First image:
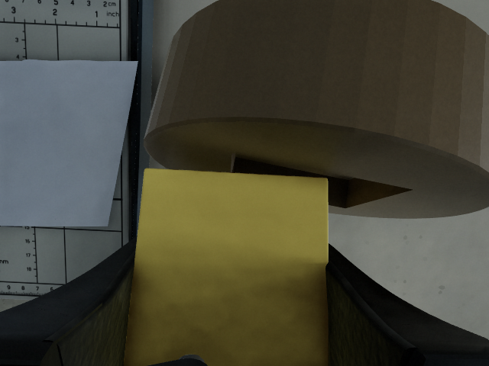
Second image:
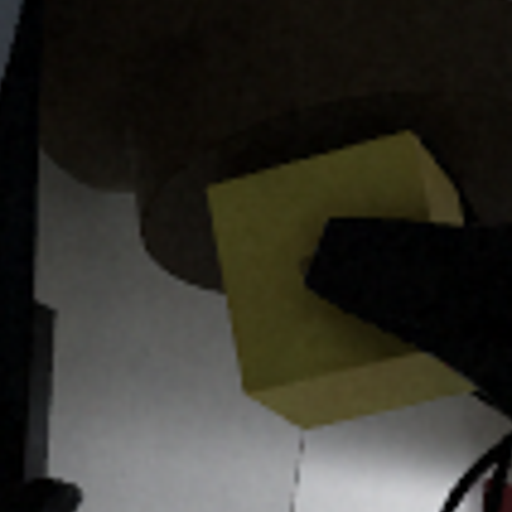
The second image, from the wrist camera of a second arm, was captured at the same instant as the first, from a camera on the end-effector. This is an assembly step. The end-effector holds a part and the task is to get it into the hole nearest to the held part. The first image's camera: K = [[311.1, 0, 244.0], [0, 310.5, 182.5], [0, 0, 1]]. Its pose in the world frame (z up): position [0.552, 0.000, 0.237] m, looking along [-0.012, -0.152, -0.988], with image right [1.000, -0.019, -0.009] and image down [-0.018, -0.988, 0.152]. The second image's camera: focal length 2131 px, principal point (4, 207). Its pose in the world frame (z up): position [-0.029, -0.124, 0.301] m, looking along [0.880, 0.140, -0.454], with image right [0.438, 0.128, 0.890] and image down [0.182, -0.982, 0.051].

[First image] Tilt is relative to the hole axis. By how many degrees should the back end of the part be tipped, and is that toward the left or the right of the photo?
8.6°, toward the left.

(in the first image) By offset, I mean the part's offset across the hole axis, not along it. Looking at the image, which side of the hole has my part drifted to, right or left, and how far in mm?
Left, 27.4 mm

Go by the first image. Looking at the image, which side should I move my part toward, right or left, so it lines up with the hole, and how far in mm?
Right, 27.4 mm

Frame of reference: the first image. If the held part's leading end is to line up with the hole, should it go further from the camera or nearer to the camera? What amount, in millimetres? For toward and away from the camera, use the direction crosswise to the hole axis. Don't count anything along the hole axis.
Further, 1.8 mm

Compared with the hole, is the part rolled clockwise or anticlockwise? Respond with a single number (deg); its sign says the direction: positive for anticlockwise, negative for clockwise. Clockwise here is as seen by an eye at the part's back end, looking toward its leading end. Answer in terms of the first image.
0.3
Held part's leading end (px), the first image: (235, 186)
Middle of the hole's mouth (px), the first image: (301, 186)
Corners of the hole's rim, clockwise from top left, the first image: (231, 152), (413, 189), (345, 208), (229, 185)
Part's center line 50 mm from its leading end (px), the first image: (229, 312)
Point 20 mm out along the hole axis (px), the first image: (293, 233)
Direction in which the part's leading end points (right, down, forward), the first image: [0.04, -0.98, 0.18]
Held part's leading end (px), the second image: (334, 186)
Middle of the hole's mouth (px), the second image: (359, 206)
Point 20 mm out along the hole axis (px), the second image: (371, 266)
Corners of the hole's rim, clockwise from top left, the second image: (232, 192), (433, 136), (479, 220), (293, 269)
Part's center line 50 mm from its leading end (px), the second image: (369, 353)
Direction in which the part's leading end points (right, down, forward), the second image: [-0.15, -0.93, 0.33]
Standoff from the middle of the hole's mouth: 5.5 mm
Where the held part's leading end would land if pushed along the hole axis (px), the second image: (330, 169)
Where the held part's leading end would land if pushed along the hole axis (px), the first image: (237, 174)
